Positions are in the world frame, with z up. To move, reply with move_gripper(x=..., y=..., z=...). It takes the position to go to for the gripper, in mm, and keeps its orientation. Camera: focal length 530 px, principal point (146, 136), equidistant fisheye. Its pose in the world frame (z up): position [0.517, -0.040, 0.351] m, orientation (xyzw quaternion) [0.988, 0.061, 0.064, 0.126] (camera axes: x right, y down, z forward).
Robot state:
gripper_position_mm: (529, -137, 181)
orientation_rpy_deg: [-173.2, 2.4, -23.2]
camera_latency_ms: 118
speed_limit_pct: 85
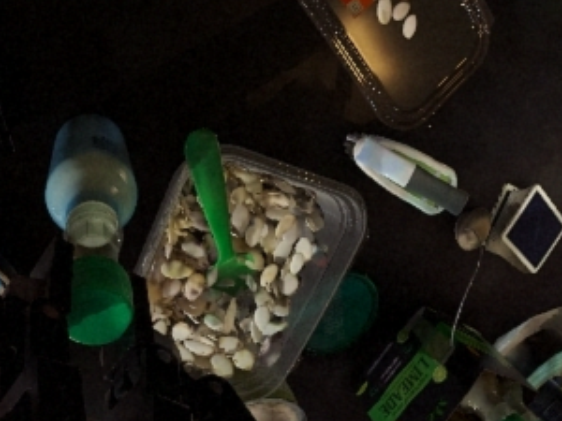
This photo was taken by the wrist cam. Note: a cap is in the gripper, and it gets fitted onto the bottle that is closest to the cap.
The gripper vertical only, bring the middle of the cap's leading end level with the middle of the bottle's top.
move_gripper(x=529, y=-137, z=152)
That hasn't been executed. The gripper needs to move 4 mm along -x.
move_gripper(x=525, y=-137, z=181)
